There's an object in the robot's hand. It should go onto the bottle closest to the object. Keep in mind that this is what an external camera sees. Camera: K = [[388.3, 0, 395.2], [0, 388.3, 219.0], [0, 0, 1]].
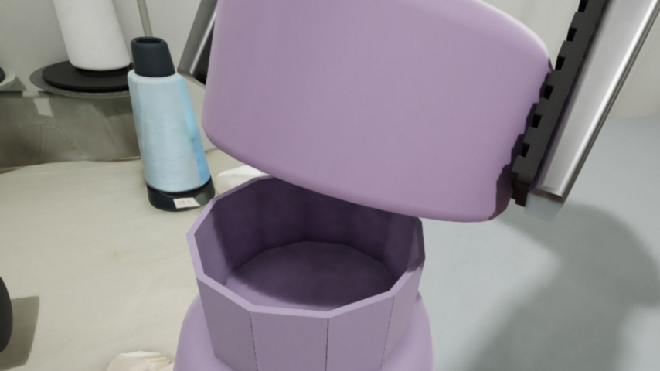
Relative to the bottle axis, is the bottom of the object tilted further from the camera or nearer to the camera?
nearer
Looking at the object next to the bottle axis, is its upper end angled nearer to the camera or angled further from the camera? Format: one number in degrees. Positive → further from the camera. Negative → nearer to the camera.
17.3
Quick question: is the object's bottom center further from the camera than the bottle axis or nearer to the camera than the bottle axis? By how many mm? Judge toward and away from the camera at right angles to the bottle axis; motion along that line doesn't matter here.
nearer, 1.9 mm
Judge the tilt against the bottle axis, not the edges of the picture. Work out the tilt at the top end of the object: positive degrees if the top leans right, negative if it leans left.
+11.0°
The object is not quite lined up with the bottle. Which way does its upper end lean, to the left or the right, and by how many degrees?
To the right, 11.0°
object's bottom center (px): [361, 165]
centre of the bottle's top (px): [313, 227]
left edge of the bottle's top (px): [191, 221]
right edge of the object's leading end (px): [492, 200]
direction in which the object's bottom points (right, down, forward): [-0.28, 0.92, 0.28]
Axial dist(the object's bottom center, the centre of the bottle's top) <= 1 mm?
no
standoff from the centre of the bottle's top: 17.0 mm
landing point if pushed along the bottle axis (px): [355, 234]
